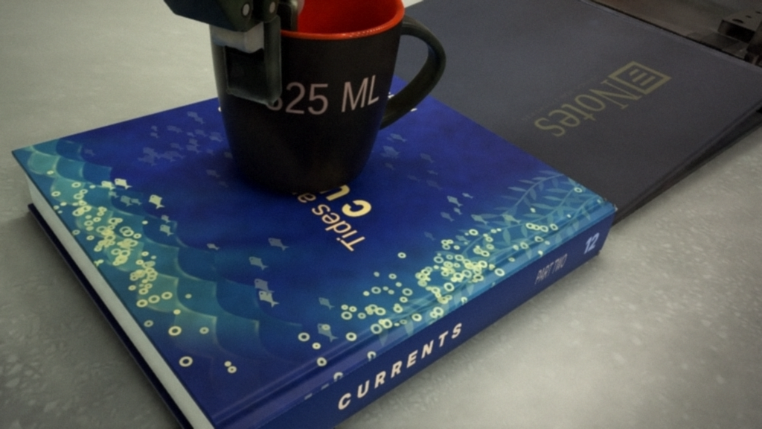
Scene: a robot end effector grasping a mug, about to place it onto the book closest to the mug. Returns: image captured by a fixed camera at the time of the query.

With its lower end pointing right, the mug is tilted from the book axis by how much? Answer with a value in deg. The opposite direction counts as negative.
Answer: -1

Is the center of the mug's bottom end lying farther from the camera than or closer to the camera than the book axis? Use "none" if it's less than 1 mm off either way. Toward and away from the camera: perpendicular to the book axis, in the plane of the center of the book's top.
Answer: farther

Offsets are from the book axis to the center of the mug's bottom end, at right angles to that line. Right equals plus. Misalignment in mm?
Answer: -11.6 mm
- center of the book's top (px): x=321, y=178
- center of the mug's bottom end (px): x=300, y=154
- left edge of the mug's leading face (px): x=232, y=150
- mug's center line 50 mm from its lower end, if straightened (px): x=303, y=67
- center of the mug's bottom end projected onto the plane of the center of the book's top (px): x=300, y=161
